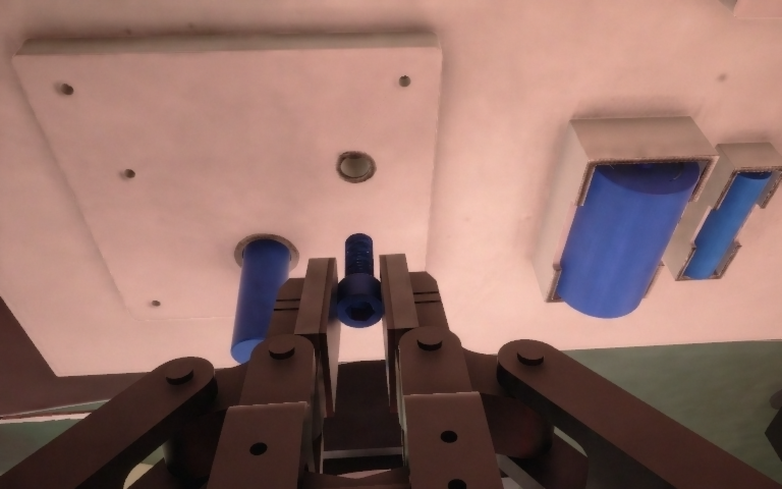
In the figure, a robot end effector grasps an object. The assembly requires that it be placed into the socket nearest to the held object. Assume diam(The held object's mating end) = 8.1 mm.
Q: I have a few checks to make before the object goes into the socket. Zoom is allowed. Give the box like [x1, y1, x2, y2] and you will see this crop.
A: [270, 150, 540, 420]
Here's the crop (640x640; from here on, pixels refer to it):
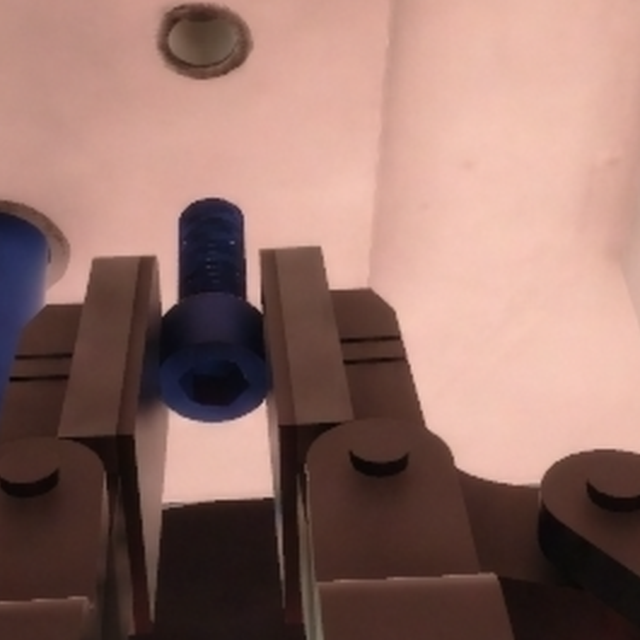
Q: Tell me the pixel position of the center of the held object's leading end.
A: (211, 221)
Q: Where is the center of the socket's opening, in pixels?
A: (202, 41)
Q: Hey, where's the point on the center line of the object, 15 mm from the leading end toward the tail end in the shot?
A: (212, 303)
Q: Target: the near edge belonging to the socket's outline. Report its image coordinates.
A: (201, 14)
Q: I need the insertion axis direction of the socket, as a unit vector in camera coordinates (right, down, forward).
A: [-0.07, -0.71, 0.70]
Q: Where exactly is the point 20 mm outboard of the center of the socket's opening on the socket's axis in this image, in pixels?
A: (207, 145)
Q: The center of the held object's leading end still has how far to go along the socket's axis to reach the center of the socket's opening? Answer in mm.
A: 23.3 mm
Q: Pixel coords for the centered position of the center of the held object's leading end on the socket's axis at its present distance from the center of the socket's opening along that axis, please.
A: (208, 165)
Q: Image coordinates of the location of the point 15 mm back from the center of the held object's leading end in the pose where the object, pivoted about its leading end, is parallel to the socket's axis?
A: (215, 313)
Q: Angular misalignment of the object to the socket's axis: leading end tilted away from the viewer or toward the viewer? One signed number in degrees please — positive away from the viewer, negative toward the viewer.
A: 7
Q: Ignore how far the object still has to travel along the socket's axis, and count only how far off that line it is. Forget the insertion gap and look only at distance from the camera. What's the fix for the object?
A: Move it toward the camera.
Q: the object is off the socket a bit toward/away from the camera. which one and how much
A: away, 9.5 mm
